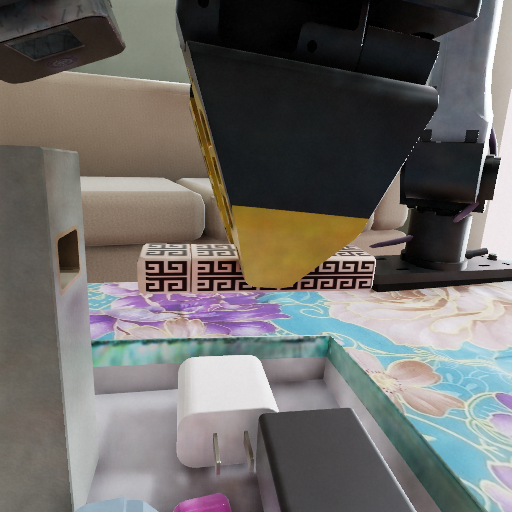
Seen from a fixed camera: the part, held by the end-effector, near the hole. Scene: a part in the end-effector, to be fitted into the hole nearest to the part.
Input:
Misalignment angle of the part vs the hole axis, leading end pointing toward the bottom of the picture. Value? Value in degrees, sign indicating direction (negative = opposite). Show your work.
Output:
Leading end at (140, 267)
50 mm back along its center line: (285, 267)
If it were straight, that would be at (285, 265)
The difference has a component of 1.1 px toward the bottom of the picture
At about 2.79 px/mm, that's 1.1 / 2.79 = 0.4 mm
Its tail end leans asin(0.4 / 50) = 0° that way
So: 0

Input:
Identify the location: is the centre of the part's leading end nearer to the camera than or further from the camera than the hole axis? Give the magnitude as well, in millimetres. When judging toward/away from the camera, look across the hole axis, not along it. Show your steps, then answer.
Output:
Leading end at (140, 267), hole at (69, 257)
Gap along the axis ≈ 21.3 mm
Pushed straight in, it lands at (71, 268)
Its miss has a component of 1.6 px further from the camera
Scale that way ≈ 0.92 px/mm
Offset = 1.6 / 0.92 = 1.7 mm
So: 1.7 mm further

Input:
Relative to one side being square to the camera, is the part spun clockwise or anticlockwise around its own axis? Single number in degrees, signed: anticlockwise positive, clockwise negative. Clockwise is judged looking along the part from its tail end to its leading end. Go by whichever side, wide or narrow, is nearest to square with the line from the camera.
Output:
+18

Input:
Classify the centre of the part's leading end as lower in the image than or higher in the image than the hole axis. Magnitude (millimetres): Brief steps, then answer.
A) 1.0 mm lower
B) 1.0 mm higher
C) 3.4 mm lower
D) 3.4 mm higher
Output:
Leading end at (140, 267), hole at (69, 257)
Gap along the axis ≈ 21.3 mm
Pushed straight in, it lands at (71, 268)
Its miss has a component of 10.7 px toward the bottom of the picture
Scale that way ≈ 3.13 px/mm
Offset = 10.7 / 3.13 = 3.4 mm
So: C

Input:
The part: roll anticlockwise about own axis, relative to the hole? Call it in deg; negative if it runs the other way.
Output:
+3

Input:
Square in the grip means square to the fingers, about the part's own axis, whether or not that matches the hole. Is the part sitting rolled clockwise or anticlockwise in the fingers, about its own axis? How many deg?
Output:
1° anticlockwise
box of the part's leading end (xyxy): [136, 242, 143, 295]
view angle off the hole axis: 75°
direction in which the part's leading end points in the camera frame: [-0.98, 0.00, -0.19]
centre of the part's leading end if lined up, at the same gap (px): (139, 257)
